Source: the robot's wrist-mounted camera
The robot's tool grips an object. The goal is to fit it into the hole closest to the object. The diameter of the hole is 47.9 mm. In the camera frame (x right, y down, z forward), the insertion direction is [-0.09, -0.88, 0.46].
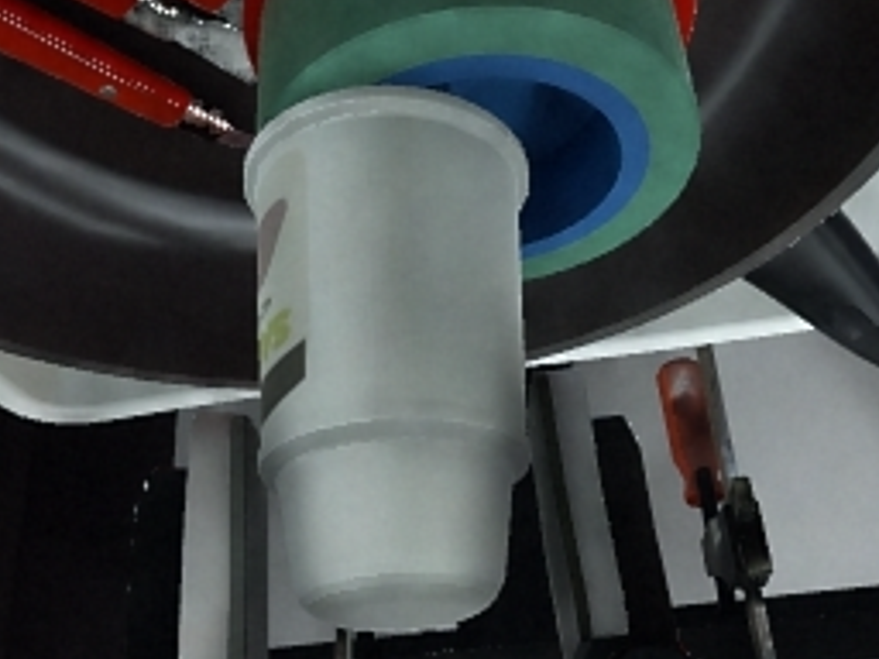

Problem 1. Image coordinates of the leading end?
(388, 180)

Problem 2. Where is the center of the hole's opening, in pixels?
(481, 176)

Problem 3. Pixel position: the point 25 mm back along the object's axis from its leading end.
(392, 311)

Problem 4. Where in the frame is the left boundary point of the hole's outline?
(339, 185)

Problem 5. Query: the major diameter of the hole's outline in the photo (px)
285

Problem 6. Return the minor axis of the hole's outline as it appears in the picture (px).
174

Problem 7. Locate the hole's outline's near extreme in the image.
(480, 77)

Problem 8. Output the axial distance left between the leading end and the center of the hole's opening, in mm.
1

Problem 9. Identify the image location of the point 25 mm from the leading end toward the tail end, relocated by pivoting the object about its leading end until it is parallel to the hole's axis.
(394, 311)

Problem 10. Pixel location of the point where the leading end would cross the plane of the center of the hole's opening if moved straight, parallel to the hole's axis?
(388, 174)
